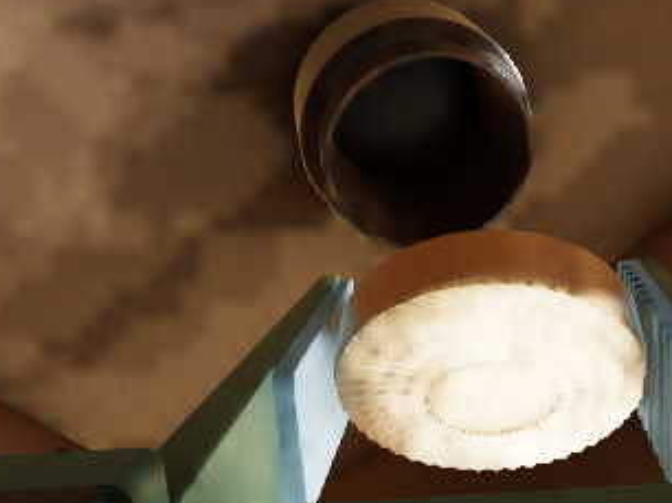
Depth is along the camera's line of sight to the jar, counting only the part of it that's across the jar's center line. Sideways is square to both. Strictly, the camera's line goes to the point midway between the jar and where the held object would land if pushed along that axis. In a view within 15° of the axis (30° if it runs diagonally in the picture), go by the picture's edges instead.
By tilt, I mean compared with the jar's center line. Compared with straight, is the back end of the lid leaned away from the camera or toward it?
Away from the camera
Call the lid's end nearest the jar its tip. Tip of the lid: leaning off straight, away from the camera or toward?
Toward
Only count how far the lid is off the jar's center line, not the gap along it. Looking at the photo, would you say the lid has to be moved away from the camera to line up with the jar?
No
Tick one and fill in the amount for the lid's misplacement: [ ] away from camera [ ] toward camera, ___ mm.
Away from camera, 20 mm
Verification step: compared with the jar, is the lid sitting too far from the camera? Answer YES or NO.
YES
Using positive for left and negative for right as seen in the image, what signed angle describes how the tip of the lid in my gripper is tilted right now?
-18.6°
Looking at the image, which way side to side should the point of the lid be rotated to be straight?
Left
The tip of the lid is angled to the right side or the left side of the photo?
It is angled to the right side.
